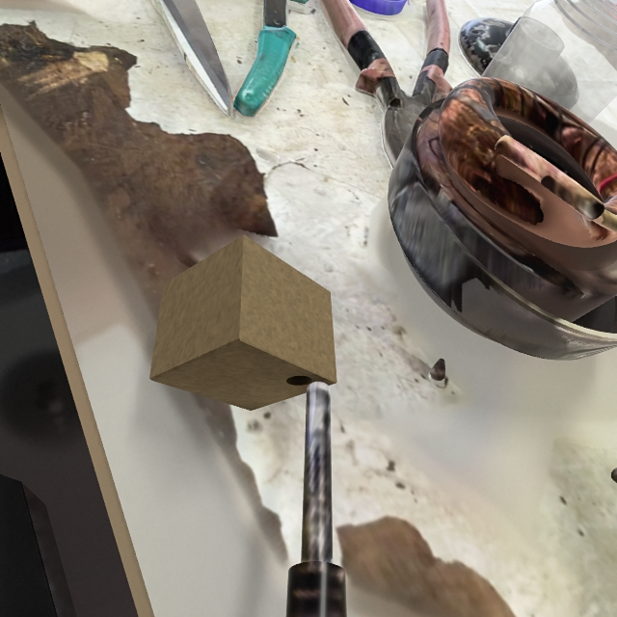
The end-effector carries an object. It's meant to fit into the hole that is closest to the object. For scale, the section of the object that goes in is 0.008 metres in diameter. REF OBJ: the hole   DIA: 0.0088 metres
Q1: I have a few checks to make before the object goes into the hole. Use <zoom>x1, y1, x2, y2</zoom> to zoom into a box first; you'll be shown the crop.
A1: <zoom>270, 350, 390, 470</zoom>
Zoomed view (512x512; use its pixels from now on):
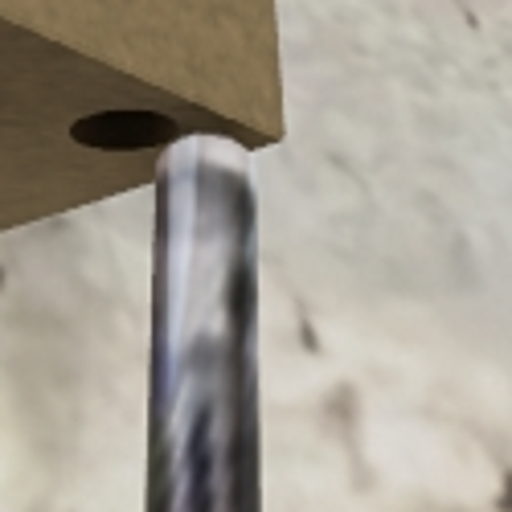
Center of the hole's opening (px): (124, 130)
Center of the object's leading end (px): (206, 159)
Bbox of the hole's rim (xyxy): [69, 109, 179, 150]
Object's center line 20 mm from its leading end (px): (204, 378)
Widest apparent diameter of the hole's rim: 111 px
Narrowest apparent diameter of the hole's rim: 41 px
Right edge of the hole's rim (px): (180, 128)
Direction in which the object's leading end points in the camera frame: [0.02, -0.66, 0.75]
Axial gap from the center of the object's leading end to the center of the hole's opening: 2.1 mm
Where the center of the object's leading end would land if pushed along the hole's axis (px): (204, 134)

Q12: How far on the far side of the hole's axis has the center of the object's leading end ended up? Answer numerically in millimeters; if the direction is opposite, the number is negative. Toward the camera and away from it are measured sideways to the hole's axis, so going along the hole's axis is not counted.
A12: 1.5

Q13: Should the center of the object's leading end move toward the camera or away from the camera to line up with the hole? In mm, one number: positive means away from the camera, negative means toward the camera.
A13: -1.5

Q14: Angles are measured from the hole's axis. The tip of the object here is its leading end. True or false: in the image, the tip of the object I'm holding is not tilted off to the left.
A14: True

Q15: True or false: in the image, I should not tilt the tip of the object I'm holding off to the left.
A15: False

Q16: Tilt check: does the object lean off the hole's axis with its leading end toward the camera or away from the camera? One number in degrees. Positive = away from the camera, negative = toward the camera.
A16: 18

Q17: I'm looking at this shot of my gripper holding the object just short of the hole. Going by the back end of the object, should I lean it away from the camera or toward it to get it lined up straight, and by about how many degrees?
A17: Away from the camera, 18°

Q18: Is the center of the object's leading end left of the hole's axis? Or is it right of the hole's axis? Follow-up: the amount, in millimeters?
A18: Right, 6.4 mm

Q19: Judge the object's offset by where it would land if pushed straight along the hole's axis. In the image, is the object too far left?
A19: No
